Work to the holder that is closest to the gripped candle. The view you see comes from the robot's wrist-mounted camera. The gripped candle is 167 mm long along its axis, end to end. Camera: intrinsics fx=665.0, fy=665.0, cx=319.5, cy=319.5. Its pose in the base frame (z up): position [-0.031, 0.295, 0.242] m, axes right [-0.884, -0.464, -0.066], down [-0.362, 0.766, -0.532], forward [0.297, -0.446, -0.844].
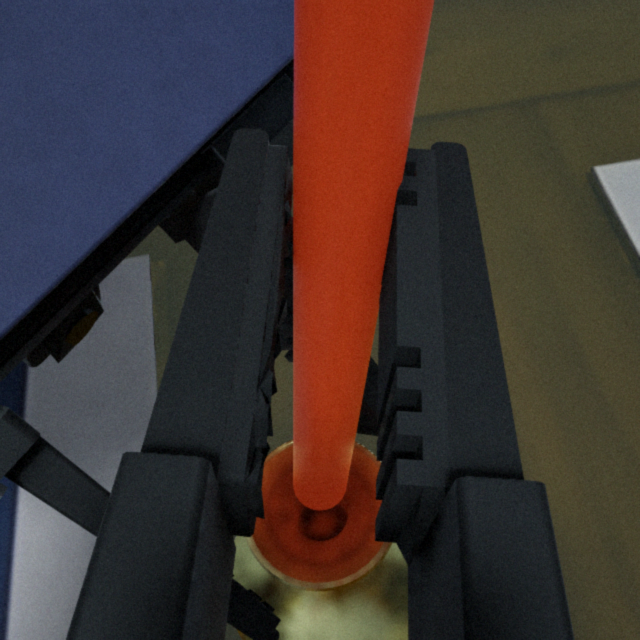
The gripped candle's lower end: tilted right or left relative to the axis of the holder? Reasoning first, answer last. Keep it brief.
Lower end at (319, 485)
50 mm back along its center line: (329, 375)
If it were straight, that would be at (298, 382)
The difference has a component of 31.8 px right
At about 6.43 px/mm, that's 31.8 / 6.43 = 4.9 mm
Its upper end leans asin(4.9 / 50) = 6° that way, so its lower end points left
Answer: left
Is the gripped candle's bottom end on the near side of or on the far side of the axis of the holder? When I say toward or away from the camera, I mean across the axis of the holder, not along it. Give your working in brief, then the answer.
Lower end at (319, 485), holder at (319, 506)
Gap along the axis ≈ 4.8 mm
Pushed straight in, it lands at (321, 492)
Its miss has a component of 13.4 px to the far side
Scale that way ≈ 4.41 px/mm
Offset = 13.4 / 4.41 = 3.0 mm
Answer: far side
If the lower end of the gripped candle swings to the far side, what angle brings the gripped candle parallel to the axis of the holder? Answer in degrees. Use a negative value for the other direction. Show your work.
If it were straight, the gripped candle would be seen about 19° from end-on
It's seen about 19° from end-on
Its upper end leans 19 - 19 = 0°
Answer: 0
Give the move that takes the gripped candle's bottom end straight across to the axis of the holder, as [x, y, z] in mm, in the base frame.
[-1.2, 3.0, 0.0]
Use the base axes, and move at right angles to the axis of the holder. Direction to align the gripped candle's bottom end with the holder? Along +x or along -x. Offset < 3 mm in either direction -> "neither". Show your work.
Move right ≈ -1.0 mm, along [-0.77, -0.64, 0.00]
Move to the far side ≈ -3.0 mm, along [0.64, -0.77, 0.00]
x: -1.0 × -0.77 + -3.0 × 0.64 = -1.2 mm
Answer: neither
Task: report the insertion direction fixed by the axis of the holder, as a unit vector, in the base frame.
[0.00, 0.00, -1.00]
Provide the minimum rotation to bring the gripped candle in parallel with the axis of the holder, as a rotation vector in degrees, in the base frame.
[-4, 4, 0]
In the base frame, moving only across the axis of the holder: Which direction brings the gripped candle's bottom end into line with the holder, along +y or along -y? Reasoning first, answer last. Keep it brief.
Move right ≈ -1.0 mm, along [-0.77, -0.64, 0.00]
Move to the far side ≈ -3.0 mm, along [0.64, -0.77, 0.00]
y: -1.0 × -0.64 + -3.0 × -0.77 = 3.0 mm
Answer: +y
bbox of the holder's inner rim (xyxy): [251, 441, 388, 579]
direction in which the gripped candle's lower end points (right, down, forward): [-0.03, 0.55, 0.83]
